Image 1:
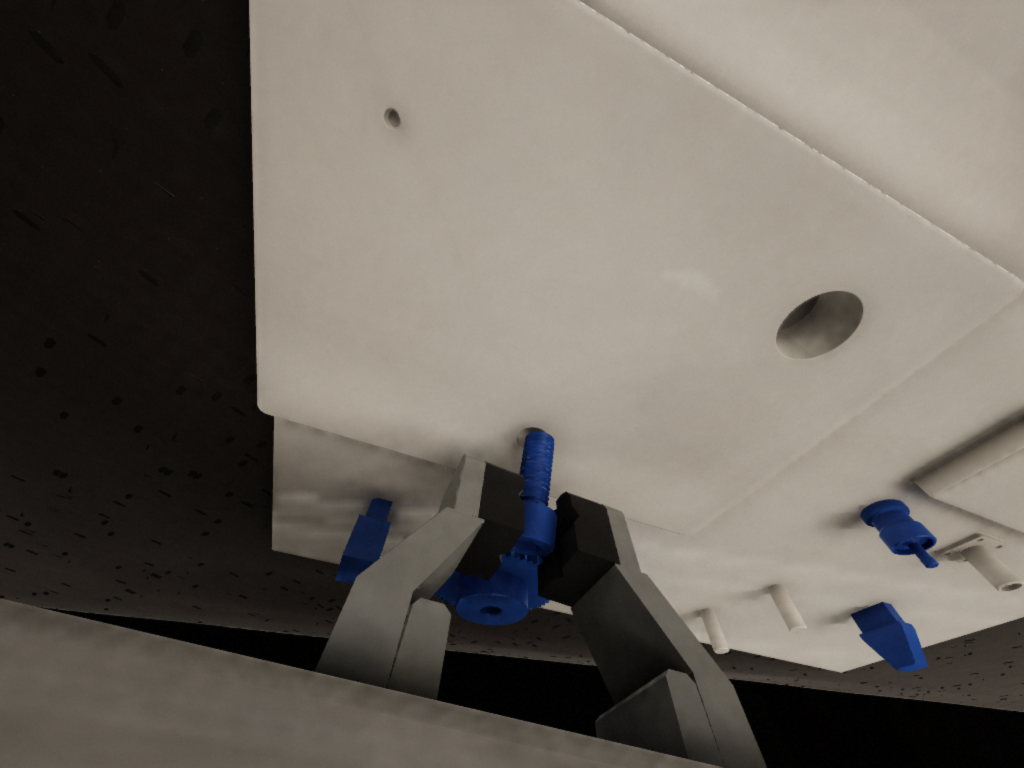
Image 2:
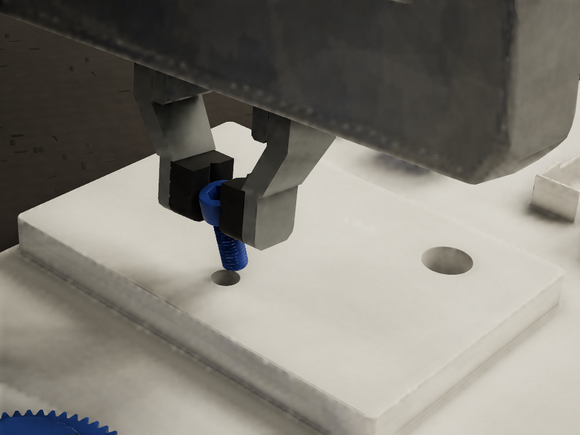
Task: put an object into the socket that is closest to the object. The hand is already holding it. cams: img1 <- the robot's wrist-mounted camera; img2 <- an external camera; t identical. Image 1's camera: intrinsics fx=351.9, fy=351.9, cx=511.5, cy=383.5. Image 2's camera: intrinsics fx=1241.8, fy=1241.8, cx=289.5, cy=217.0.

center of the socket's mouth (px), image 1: [532, 439]
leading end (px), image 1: [539, 440]
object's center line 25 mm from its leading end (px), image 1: [527, 531]
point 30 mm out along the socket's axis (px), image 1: [534, 536]
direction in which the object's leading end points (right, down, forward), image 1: [0.17, -0.74, 0.65]
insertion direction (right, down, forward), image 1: [0.03, -0.59, 0.80]
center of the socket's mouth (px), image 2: [225, 277]
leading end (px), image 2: [235, 263]
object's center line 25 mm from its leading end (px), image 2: [221, 201]
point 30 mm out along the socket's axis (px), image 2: [228, 193]
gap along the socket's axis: 3.7 mm
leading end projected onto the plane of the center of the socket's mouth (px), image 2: [235, 273]
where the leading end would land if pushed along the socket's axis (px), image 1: [539, 430]

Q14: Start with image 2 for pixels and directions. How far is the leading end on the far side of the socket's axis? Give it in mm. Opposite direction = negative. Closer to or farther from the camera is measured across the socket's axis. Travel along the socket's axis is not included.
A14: 2.6

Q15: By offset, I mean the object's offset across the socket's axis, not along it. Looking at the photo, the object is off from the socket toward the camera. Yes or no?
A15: No

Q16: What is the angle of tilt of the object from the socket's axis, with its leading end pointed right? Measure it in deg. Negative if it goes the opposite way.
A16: 11

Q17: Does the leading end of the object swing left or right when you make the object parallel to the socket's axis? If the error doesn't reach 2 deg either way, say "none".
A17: left

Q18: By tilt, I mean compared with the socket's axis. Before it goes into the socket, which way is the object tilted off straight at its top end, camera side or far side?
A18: Camera side

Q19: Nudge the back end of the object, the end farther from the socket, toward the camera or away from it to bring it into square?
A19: Away from it

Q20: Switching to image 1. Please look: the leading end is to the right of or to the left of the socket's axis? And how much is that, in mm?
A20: right, 2.2 mm

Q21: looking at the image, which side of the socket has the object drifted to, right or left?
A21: right
